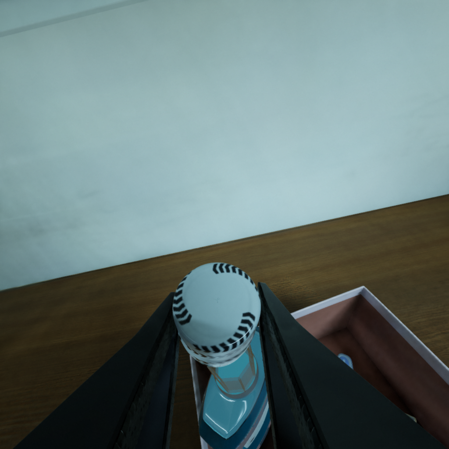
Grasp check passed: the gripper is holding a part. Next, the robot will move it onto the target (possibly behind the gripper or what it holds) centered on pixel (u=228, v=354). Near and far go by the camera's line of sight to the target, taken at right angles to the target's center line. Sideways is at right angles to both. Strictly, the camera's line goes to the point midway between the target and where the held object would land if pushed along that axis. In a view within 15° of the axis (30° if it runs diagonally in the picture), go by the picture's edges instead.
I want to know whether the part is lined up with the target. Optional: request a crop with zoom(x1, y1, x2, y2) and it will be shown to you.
zoom(110, 240, 300, 430)
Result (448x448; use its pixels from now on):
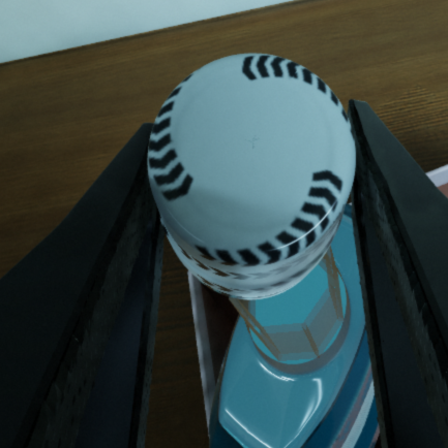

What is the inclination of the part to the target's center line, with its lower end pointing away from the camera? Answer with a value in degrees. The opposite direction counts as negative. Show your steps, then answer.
Lower end at x=251, y=202
30 mm back along its center line: x=252, y=149
If it were straight, that would be at x=214, y=120
The difference has a component of 40.2 px closer to the camera
At about 5.46 px/mm, that's 40.2 / 5.46 = 7.4 mm
Its tail end leans asin(7.4 / 30) = 14° that way, so its lower end points farther from the camera
Answer: 14

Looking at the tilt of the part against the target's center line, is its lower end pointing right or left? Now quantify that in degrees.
left, 6°

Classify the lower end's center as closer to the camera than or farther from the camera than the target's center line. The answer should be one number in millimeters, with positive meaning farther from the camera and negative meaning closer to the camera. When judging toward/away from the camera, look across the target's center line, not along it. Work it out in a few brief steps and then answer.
Lower end at x=251, y=202, target at x=280, y=268
Gap along the axis ≈ 30.7 mm
Pushed straight on, it lands at x=277, y=259
Its miss has a component of 9.5 px farther from the camera
Scale that way ≈ 4.48 px/mm
Offset = 9.5 / 4.48 = 2.1 mm
Answer: 2.1
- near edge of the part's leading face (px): x=289, y=289
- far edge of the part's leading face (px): x=220, y=130
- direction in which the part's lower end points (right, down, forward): [-0.03, 0.65, 0.76]
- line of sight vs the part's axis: 14°
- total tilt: 16°
